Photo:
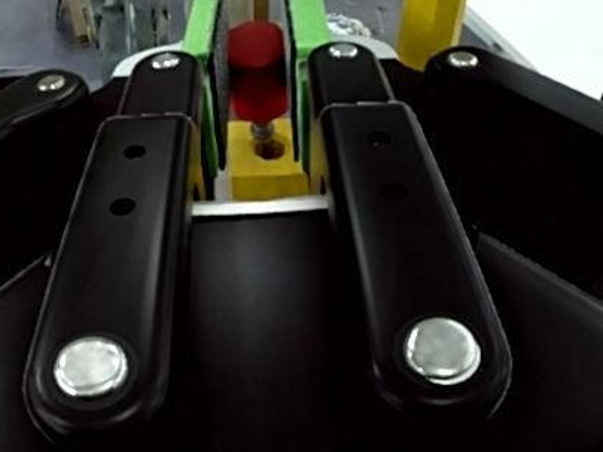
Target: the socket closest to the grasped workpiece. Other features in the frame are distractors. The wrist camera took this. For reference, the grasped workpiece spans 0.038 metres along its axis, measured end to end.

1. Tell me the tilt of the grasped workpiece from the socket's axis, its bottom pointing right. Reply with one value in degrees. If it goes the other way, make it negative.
3

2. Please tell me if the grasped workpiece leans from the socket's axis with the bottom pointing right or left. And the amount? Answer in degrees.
right, 3°

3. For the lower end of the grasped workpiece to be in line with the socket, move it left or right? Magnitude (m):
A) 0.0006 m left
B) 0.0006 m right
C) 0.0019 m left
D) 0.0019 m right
D

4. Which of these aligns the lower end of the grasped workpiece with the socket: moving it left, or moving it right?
right

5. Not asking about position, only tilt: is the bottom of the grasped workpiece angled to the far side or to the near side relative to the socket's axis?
far side

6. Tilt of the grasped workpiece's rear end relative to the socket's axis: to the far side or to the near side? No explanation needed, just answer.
near side

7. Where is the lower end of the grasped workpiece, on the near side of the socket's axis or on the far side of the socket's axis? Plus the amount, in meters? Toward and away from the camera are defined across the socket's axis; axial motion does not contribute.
near side, 0.0004 m
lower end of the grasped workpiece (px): (263, 139)
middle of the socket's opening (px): (269, 145)
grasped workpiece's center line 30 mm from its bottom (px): (256, 65)
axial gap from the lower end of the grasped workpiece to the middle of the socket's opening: 0.0028 m
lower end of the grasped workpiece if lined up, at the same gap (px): (270, 138)
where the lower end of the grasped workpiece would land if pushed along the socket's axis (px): (263, 146)
